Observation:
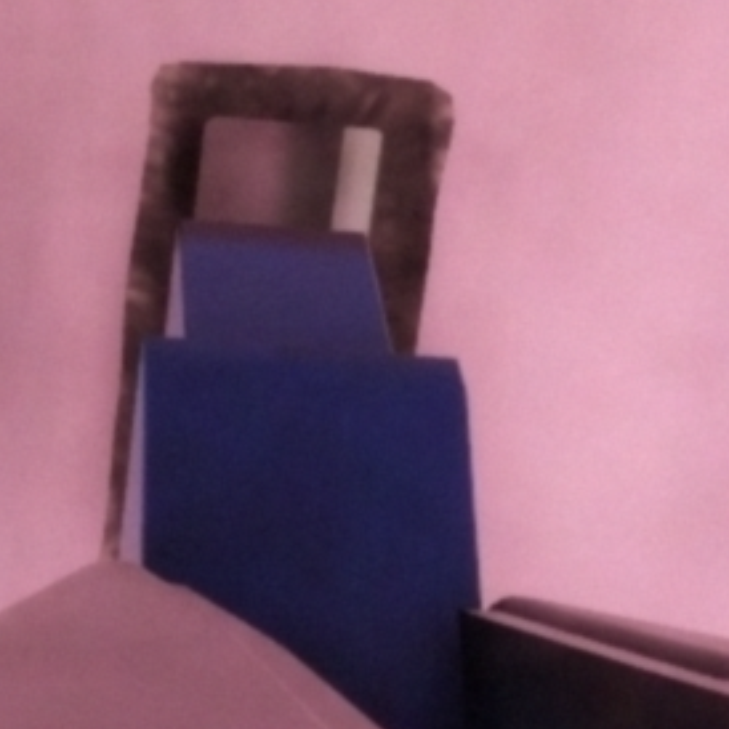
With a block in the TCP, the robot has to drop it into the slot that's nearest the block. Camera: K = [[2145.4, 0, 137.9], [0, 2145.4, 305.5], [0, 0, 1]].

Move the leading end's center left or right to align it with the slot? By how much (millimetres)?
2 mm right
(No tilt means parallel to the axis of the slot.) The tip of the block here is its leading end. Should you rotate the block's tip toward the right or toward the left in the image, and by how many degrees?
Toward the left, 3°
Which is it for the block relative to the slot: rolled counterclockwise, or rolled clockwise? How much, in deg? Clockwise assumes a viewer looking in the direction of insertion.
1° counterclockwise
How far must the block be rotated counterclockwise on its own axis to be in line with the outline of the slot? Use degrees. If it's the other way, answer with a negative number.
-1
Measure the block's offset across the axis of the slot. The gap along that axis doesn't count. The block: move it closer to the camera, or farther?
Farther
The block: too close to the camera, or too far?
Too close
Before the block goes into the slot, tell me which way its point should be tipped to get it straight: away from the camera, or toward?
Away
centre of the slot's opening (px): x=267, y=346
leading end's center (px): x=241, y=452
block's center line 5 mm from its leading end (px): x=249, y=534
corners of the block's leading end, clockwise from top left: x=178, y=217, x=367, y=232, x=297, y=660, x=128, y=649
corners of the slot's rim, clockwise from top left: x=203, y=112, x=388, y=128, x=325, y=561, x=154, y=549
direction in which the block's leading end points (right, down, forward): [-0.01, -0.49, 0.87]
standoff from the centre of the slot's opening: 12 mm
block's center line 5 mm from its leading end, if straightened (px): x=253, y=516
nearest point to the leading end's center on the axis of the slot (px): x=297, y=470
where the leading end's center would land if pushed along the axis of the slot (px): x=217, y=330
